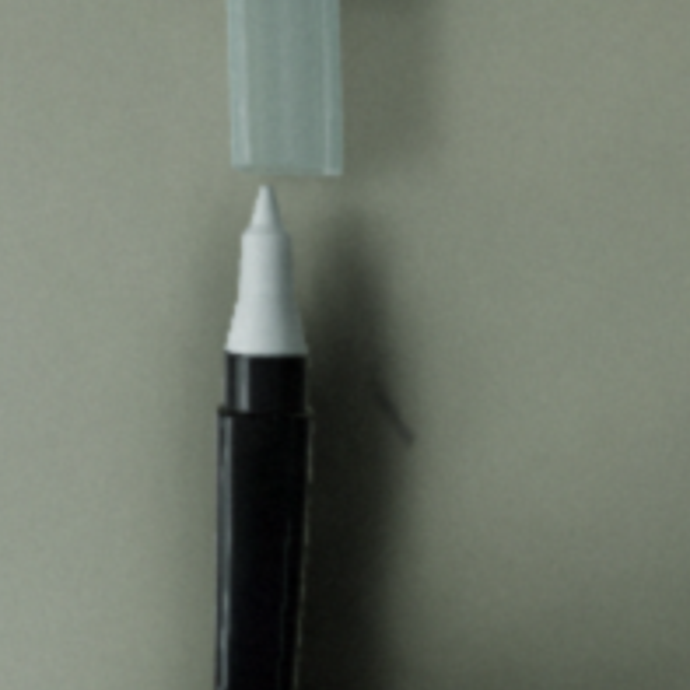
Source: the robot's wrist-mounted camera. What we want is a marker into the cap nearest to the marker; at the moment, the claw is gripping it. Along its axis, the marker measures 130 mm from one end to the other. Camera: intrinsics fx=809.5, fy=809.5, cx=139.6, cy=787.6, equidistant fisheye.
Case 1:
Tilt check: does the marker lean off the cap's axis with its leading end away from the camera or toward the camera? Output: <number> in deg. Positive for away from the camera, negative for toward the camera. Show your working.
If it were straight, the marker would be seen about 85° from end-on
It's seen about 85° from end-on
Its tail end leans 85 - 85 = 0°
=> 0

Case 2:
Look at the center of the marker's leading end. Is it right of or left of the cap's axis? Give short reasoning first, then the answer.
Leading end at [267, 184], cap at [288, 170]
Gap along the axis ≈ 1.7 mm
Pushed straight in, it lands at [266, 167]
Its miss has a component of 21.6 px left
Scale that way ≈ 10.46 px/mm
Offset = 21.6 / 10.46 = 2.1 mm
=> left

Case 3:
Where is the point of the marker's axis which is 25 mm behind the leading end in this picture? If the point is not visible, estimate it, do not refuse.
[265, 422]

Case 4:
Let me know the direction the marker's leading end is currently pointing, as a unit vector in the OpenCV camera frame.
[-0.03, -0.79, -0.61]
